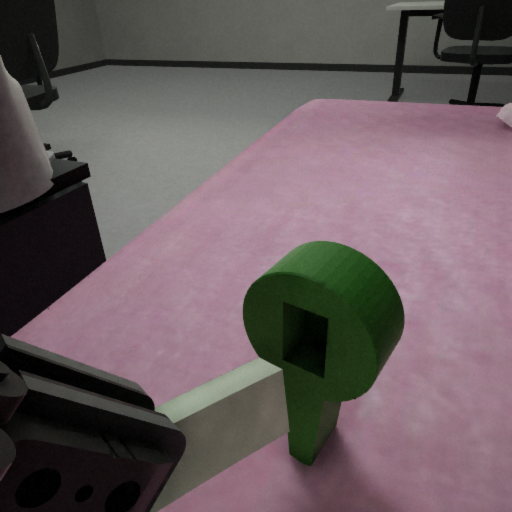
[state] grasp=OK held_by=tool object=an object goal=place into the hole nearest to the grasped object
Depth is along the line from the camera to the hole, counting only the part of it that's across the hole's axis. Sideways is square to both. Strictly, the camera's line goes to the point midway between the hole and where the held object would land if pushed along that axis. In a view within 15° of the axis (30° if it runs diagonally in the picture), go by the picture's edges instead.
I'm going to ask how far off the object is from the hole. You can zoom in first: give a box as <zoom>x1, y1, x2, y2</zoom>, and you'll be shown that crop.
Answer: <zoom>150, 232, 430, 512</zoom>
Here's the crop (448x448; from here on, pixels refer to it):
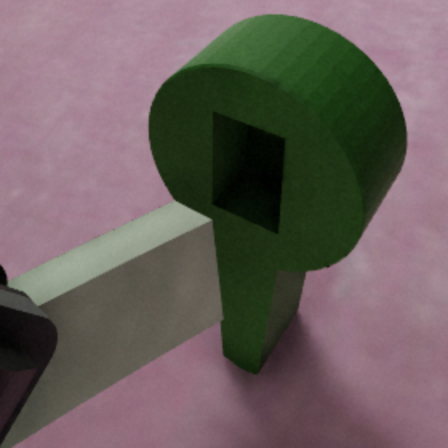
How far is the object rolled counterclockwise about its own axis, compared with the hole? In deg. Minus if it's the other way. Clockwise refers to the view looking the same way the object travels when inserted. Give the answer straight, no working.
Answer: 14
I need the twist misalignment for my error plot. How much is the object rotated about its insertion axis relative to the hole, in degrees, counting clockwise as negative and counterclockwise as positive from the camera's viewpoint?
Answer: 14°
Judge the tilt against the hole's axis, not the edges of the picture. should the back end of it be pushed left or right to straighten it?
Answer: right
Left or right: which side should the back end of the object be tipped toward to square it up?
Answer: Right
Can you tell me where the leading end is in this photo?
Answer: [198, 259]
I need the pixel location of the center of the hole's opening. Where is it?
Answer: [246, 173]
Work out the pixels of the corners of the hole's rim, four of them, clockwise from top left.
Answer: [212, 111], [285, 138], [278, 234], [212, 204]
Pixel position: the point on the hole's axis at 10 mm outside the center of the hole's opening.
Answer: [219, 205]
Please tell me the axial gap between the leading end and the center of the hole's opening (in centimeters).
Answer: 2.13
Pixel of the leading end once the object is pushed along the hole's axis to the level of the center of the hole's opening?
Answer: [258, 186]
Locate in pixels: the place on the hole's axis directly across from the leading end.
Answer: [184, 245]
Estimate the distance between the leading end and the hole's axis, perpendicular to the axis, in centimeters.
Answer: 0.33
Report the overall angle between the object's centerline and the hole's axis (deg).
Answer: 18
